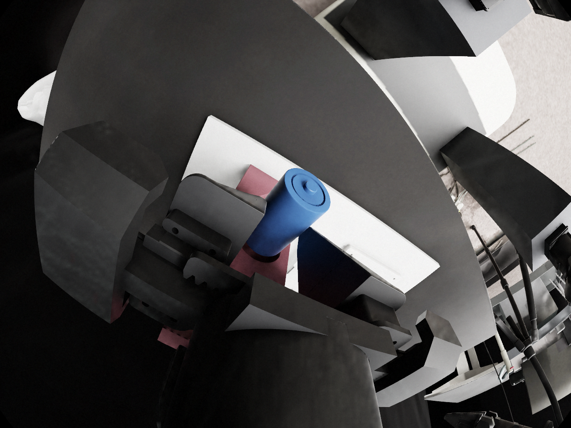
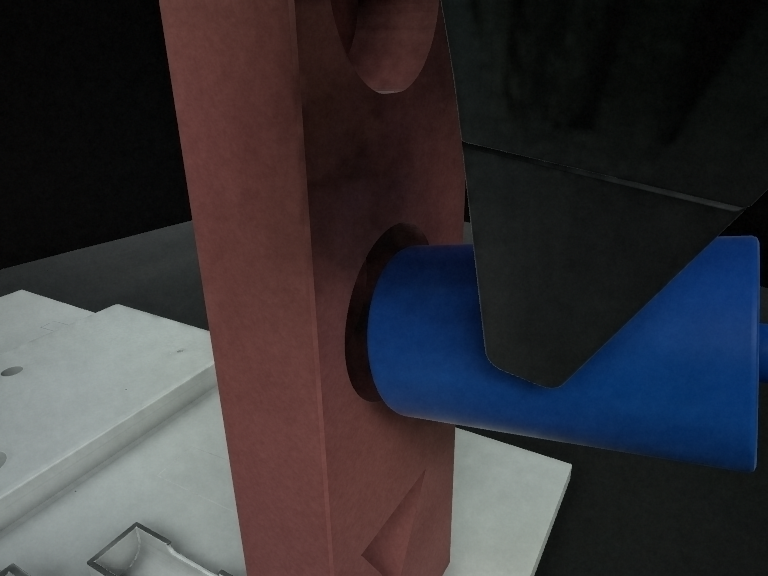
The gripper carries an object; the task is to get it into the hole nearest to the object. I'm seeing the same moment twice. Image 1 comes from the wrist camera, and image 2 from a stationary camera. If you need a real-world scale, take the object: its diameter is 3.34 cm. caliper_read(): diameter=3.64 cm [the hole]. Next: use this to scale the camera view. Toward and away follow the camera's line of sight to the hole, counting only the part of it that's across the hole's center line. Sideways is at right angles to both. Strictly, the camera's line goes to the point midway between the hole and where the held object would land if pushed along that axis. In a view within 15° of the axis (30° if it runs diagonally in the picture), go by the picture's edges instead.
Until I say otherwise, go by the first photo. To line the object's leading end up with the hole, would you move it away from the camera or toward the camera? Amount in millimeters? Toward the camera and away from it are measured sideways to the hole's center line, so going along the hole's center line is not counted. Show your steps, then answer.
The first photo: leading end at (263, 236), hole at (259, 242)
The second photo: leading end at (412, 330), hole at (394, 313)
Let g be the gap along the axis, d the offset away from the first photo's camera, and s the offset to the right in the first photo
s ≈ -0.5 mm
In the first photo it looks 4.9 mm out along the axis: 0.76 g + 0.65 d = 4.9
In the second photo it looks 2.6 mm across the axis (down is positive): 0.97 d + 0.24 s = 2.6
Solving: g = 4.0 mm, d = 2.8 mm
So: toward, 2.8 mm

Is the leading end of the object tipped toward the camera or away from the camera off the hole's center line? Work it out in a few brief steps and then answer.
Leading end at (263, 236)
50 mm back along its center line: (301, 196)
If it were straight, that would be at (302, 187)
The difference has a component of 5.9 px toward the camera
At about 0.67 px/mm, that's 5.9 / 0.67 = 8.8 mm
Its tail end leans asin(8.8 / 50) = 10° that way, so its leading end points away from the camera
So: away
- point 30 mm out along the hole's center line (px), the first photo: (281, 215)
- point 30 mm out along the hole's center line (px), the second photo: (542, 347)
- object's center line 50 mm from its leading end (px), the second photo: (697, 348)
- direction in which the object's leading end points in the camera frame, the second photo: [-0.84, -0.02, 0.55]
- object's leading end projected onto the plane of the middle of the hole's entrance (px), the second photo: (394, 325)
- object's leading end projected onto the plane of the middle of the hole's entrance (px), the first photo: (260, 239)

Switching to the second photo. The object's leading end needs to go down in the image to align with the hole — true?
no

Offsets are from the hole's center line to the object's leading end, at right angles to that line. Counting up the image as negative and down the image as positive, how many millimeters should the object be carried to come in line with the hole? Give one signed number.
-2.5 mm
